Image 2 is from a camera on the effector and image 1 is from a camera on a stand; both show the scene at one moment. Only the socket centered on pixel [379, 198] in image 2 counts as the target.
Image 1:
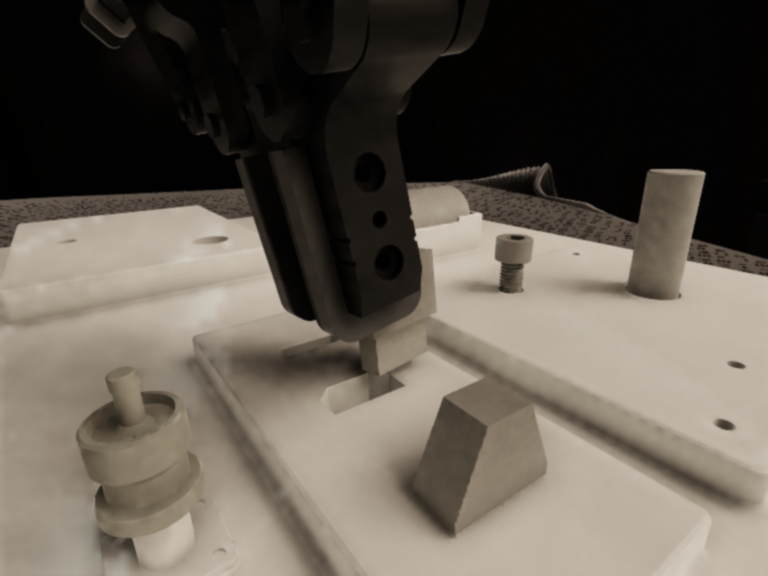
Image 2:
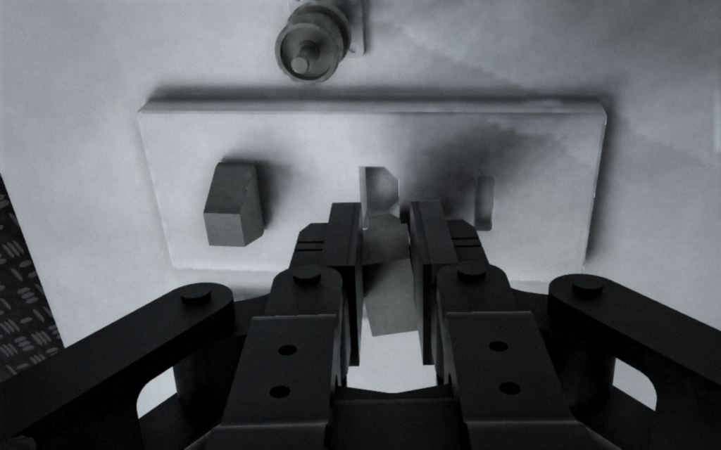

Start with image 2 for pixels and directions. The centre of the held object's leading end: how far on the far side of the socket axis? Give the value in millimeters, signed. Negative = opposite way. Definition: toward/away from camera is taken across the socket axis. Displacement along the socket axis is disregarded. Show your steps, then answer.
Image 2: leading end at [388, 240], socket at [379, 198]
Image 1: leading end at [392, 359], socket at [359, 388]
Let g be the gap along the axis, d the offset away from image 2's camera, and s the offset to the right in image 2
s ≈ 4.3 mm
In image 2 it looks 10.6 mm out along the axis: 0.51 g + 0.86 d - 0.02 s = 10.6
In image 1 it looks 6.7 mm out along the axis: 0.84 g + 0.19 d + 0.5 s = 6.7
Solving: g = 3.0 mm, d = 10.6 mm
=> 10.6
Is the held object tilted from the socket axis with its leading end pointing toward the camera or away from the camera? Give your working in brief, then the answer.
Leading end at [388, 240]
20 mm back along its center line: [389, 284]
If it were straight, that would be at [380, 286]
The difference has a component of 2.9 px toward the camera
At about 3.28 px/mm, that's 2.9 / 3.28 = 0.9 mm
Its tail end leans asin(0.9 / 20) = 3° that way, so its leading end points away from the camera
=> Away
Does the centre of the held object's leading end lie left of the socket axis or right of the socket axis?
Right
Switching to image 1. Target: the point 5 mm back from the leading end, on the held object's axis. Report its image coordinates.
[390, 340]
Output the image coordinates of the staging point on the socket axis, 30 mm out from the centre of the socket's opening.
[354, 264]
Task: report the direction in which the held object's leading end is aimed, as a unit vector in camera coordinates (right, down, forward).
[0.10, 0.96, 0.26]
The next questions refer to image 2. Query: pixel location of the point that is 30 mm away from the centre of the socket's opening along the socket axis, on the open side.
[366, 264]
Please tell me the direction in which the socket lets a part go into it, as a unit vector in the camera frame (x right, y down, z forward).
[0.13, -0.53, 0.84]
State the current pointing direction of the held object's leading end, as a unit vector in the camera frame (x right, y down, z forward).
[0.02, -0.51, 0.86]
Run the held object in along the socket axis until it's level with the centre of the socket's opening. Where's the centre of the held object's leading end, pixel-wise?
[389, 234]
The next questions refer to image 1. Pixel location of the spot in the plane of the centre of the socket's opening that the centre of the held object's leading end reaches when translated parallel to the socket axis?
[393, 370]
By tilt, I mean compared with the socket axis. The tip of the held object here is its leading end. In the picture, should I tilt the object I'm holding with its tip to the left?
Yes
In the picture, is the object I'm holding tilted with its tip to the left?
No
